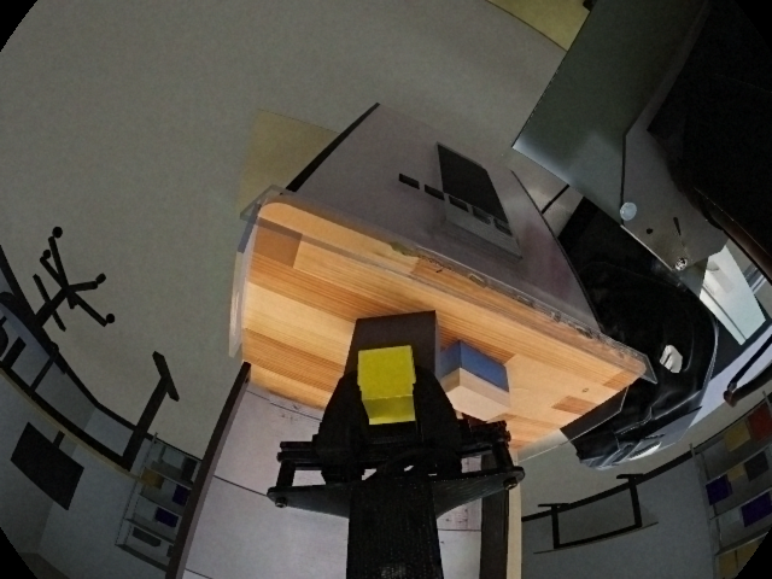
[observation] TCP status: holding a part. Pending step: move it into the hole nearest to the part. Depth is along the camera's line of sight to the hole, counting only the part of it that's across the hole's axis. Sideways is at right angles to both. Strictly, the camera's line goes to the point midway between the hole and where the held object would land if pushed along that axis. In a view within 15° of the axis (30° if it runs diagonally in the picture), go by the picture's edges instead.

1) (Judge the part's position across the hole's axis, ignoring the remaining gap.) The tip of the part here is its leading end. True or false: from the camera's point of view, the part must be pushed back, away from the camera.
True
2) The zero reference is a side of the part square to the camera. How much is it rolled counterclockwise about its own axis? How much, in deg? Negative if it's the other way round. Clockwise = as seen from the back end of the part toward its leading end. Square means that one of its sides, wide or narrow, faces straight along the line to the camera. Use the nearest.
-8
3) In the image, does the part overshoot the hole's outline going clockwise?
No.
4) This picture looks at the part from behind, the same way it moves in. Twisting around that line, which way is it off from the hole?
Counterclockwise.
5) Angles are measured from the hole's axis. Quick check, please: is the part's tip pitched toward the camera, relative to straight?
No
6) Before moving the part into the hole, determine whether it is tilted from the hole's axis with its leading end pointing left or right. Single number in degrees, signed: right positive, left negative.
-7
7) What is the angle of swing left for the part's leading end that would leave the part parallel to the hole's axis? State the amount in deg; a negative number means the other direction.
-7
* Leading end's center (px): (392, 399)
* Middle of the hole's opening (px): (379, 404)
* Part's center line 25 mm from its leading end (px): (387, 375)
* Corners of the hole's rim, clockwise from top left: (360, 383), (405, 381), (401, 427), (352, 427)
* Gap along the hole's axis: 6.0 mm
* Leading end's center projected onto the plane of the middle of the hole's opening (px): (394, 404)
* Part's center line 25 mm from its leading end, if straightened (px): (380, 375)
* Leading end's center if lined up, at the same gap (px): (376, 399)
